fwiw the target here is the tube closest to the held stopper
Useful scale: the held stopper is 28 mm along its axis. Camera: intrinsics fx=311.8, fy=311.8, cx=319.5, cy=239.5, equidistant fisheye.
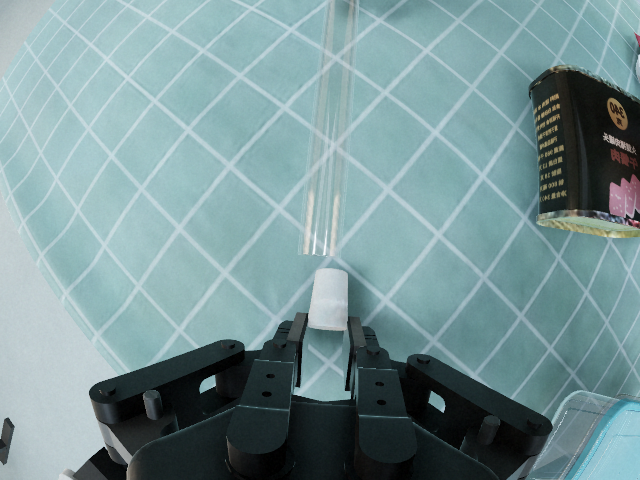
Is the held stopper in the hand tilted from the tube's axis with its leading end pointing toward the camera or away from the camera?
away
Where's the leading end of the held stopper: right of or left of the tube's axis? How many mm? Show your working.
Leading end at (331, 272), tube at (319, 256)
Gap along the axis ≈ 7.7 mm
Pushed straight in, it lands at (333, 257)
Its miss has a component of 14.2 px right
Scale that way ≈ 2.09 px/mm
Offset = 14.2 / 2.09 = 6.8 mm
Final answer: right, 6.8 mm
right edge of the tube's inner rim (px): (338, 258)
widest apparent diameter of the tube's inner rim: 39 px
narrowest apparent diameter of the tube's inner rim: 1 px
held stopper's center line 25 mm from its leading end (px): (327, 322)
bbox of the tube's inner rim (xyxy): [299, 254, 338, 258]
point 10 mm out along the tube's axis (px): (317, 277)
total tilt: 19°
